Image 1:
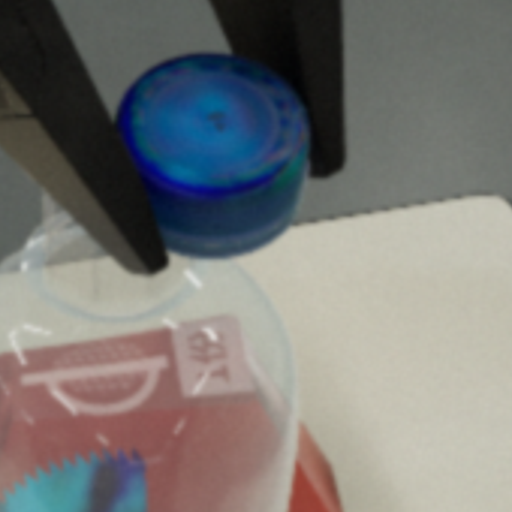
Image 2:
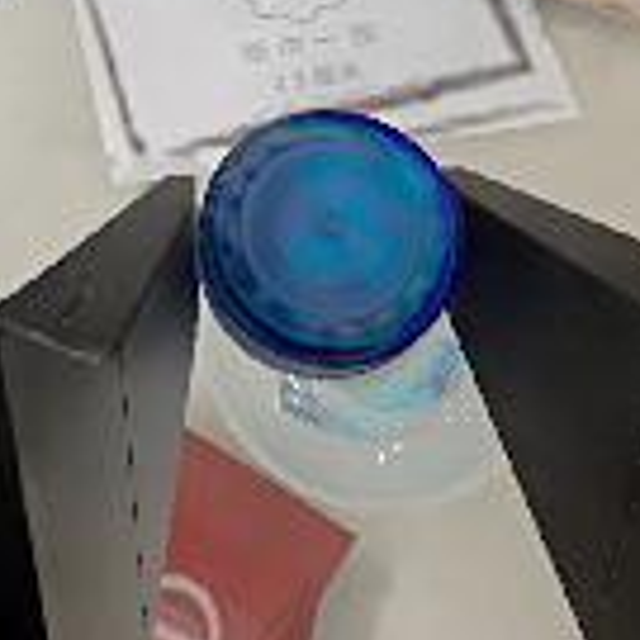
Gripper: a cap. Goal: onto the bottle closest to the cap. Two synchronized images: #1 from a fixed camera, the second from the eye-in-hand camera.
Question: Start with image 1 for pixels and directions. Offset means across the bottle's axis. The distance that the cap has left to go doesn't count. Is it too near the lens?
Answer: Yes

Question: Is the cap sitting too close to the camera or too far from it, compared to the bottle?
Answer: Too close

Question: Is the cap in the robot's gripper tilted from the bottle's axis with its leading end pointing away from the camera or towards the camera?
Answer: Away

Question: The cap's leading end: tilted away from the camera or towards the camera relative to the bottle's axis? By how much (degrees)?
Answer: 14° away
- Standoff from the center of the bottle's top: 6 mm
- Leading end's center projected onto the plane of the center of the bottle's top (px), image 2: (316, 257)
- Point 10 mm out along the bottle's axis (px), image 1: (116, 152)
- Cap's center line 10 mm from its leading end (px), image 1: (211, 144)

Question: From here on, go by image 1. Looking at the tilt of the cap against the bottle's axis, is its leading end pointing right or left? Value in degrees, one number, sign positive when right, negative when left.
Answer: -1
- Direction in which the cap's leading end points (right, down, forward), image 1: [-0.04, 0.51, 0.86]
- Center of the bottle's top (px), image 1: (117, 200)

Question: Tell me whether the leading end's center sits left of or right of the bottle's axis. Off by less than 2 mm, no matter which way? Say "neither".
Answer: Right

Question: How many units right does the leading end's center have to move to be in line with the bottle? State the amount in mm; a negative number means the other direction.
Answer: -15
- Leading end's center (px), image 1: (208, 184)
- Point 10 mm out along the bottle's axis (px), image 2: (405, 347)
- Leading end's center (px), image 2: (317, 257)
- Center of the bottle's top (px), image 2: (396, 340)
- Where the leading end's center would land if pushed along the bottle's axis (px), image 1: (208, 212)

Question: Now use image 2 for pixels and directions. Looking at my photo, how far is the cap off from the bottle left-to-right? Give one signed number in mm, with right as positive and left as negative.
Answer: -11 mm

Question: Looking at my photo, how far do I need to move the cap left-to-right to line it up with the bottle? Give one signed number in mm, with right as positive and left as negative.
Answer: +11 mm
